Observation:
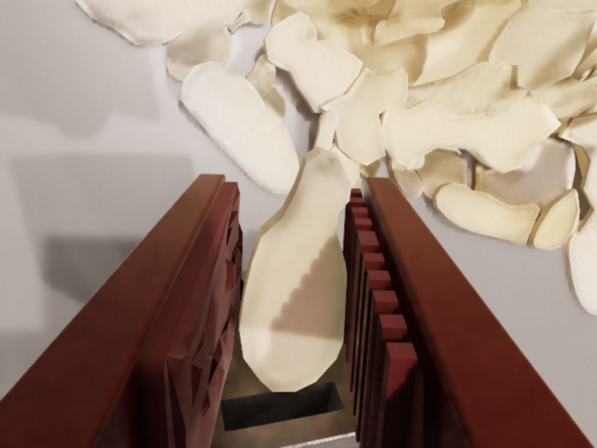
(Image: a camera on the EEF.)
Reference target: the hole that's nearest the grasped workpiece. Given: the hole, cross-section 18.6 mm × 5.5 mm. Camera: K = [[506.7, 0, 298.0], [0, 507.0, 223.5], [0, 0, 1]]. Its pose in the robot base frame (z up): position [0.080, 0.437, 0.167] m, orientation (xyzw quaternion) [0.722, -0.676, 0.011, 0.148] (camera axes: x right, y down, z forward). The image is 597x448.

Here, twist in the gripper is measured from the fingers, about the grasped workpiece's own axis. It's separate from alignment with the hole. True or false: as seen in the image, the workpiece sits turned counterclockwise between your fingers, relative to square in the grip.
True

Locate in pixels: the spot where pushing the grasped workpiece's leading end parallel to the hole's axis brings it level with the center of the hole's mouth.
[282, 404]

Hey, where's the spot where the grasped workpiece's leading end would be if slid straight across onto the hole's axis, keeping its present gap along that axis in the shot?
[285, 386]

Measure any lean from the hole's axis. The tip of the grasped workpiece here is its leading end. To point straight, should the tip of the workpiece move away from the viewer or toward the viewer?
away

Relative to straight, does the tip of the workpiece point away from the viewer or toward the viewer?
toward

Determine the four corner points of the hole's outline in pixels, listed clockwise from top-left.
[218, 400], [333, 380], [346, 409], [224, 432]

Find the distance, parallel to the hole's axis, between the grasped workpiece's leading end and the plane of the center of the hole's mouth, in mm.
4 mm

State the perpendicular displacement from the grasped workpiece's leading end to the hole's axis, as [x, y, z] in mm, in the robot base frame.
[0.0, 0.0, 0.0]

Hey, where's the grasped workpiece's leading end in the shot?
[285, 386]

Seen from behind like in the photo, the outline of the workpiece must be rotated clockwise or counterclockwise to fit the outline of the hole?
counterclockwise

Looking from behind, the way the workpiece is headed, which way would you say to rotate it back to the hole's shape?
Counterclockwise.

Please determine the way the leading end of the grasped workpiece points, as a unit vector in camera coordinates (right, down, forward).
[-0.15, 0.96, 0.25]

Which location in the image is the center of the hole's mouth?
[282, 404]

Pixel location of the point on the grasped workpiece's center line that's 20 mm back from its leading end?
[306, 258]

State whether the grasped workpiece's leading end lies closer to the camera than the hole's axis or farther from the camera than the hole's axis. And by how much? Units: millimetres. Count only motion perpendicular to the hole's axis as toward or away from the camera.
0 mm

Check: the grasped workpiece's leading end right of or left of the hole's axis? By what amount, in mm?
0 mm

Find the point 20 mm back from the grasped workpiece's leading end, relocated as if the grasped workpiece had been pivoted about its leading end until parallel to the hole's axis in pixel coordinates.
[302, 281]
